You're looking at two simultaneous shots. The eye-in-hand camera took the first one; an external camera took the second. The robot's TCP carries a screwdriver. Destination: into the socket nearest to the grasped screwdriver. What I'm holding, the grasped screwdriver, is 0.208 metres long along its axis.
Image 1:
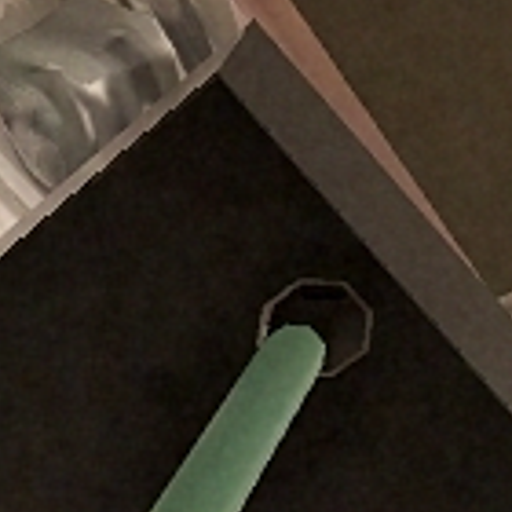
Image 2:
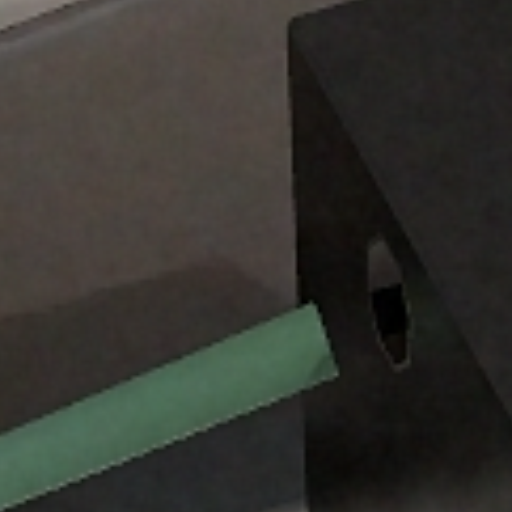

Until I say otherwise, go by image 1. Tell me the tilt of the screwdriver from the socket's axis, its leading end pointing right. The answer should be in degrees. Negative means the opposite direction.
8.3
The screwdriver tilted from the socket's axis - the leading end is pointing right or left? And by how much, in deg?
right, 8.3 degrees
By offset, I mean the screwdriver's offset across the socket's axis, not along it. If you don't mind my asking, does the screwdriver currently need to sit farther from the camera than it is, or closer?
closer
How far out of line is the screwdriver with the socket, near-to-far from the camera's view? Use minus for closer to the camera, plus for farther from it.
+1.2 mm
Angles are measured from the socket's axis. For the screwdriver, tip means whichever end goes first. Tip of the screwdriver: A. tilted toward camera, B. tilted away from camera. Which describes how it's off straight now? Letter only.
A
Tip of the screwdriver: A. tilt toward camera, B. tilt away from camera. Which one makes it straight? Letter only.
B
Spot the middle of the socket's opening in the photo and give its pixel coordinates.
[314, 329]
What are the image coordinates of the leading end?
[293, 352]
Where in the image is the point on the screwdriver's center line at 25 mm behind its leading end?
[206, 496]
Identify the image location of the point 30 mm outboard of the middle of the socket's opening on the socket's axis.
[289, 456]
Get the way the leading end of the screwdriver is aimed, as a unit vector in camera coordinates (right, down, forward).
[0.39, -0.36, 0.85]
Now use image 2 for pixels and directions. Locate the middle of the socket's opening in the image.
[388, 305]
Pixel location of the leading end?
[328, 338]
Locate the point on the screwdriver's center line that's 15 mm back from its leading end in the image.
[101, 431]
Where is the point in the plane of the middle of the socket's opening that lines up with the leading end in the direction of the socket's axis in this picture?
[386, 323]
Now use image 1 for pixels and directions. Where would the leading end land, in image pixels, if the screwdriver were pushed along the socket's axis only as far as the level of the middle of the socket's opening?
[296, 339]
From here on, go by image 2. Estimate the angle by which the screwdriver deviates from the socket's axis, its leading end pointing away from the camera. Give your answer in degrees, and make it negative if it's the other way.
-9.1
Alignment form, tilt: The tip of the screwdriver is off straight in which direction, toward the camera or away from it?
The tip is off straight by 9.1° toward the camera.
